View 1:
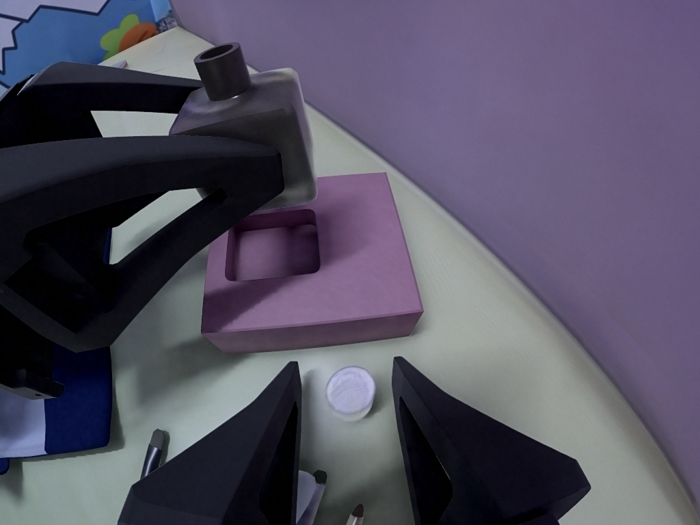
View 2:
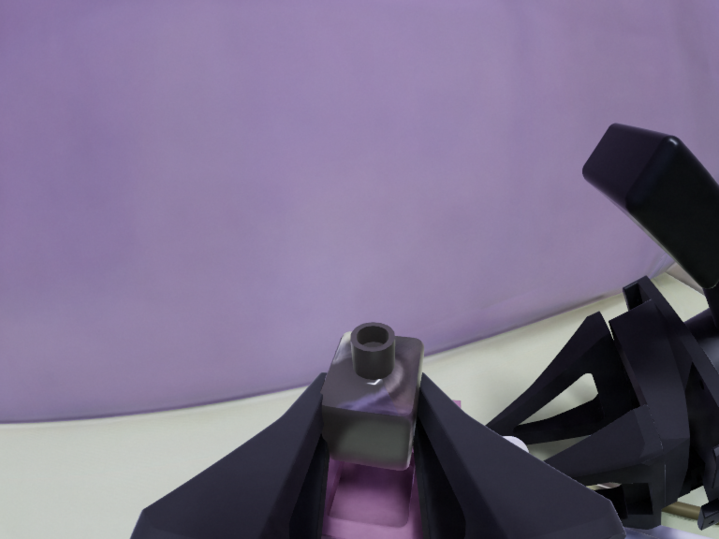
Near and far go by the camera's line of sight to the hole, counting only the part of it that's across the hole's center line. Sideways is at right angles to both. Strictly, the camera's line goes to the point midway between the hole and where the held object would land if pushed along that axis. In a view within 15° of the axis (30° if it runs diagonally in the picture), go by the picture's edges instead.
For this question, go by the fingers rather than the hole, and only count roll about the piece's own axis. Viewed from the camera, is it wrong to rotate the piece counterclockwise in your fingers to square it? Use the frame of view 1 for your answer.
No

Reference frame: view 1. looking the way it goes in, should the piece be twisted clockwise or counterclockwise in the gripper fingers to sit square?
counterclockwise

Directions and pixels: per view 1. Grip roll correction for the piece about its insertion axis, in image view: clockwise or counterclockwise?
counterclockwise

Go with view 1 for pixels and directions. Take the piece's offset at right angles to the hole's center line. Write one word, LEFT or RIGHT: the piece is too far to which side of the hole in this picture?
RIGHT

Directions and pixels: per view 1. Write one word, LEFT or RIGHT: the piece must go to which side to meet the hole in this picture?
LEFT

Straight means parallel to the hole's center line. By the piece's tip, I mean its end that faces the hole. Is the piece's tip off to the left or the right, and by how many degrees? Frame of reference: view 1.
The right, 4°

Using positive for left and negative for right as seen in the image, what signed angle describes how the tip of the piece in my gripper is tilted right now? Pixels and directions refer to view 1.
-4°
